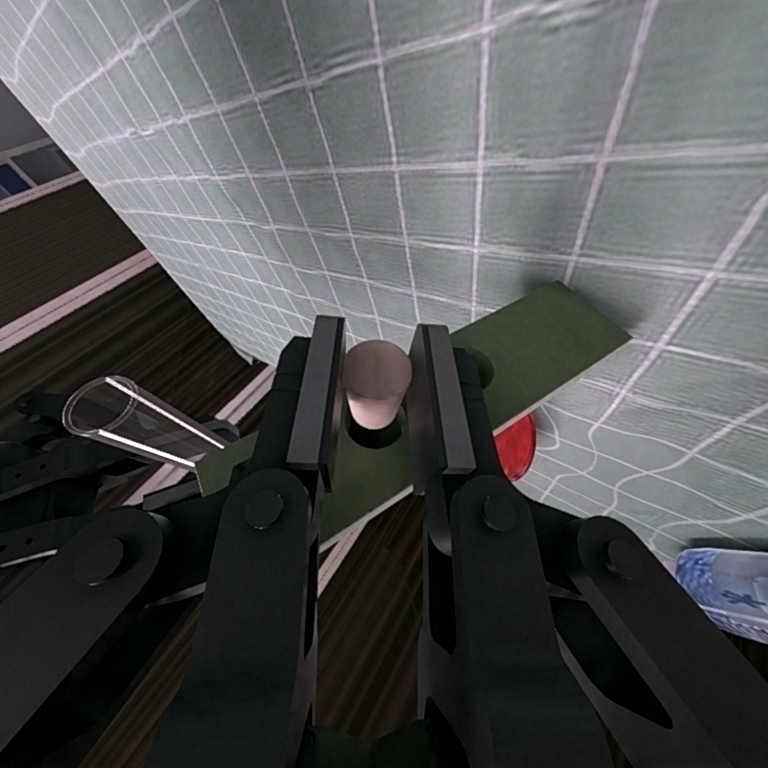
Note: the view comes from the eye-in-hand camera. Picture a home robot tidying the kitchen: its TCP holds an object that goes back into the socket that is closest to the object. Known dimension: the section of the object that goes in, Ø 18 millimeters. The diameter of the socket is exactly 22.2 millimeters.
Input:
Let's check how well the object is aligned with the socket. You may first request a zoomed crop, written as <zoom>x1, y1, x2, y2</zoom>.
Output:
<zoom>300, 340, 450, 490</zoom>
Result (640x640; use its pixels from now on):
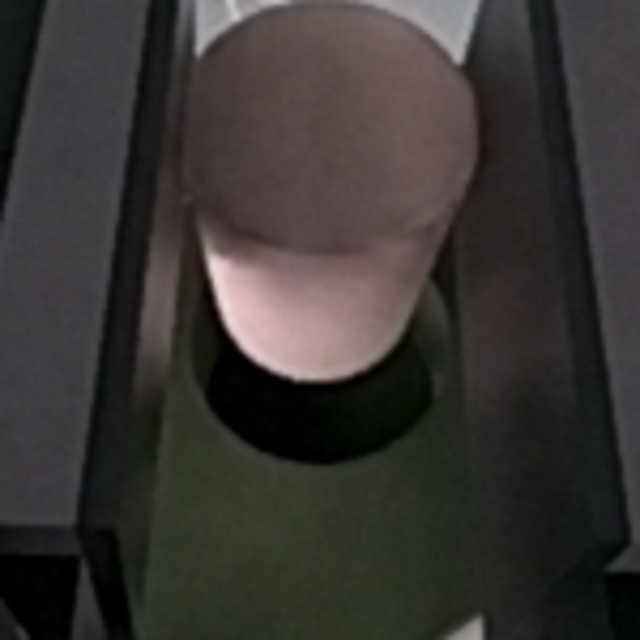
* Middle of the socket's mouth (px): [320, 336]
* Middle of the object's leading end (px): [316, 291]
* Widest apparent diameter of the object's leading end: 193 px
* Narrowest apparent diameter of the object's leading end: 175 px
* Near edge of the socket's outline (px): [321, 465]
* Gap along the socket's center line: 5.3 mm
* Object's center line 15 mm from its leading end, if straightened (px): [315, 205]
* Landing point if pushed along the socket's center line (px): [316, 316]
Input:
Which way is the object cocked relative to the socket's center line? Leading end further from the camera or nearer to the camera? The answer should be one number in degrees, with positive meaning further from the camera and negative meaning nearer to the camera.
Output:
0
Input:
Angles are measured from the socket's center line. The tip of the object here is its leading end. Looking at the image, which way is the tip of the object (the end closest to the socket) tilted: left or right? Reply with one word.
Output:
left
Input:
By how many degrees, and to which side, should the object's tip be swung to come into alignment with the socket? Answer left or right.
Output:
2 degrees, right
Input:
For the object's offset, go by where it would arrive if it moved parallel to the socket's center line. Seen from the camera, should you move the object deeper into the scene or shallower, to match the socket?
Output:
Shallower
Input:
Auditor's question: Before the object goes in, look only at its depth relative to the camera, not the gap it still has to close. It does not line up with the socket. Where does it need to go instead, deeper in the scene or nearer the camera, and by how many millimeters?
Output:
Nearer the camera, 1.8 mm
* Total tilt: 2 deg
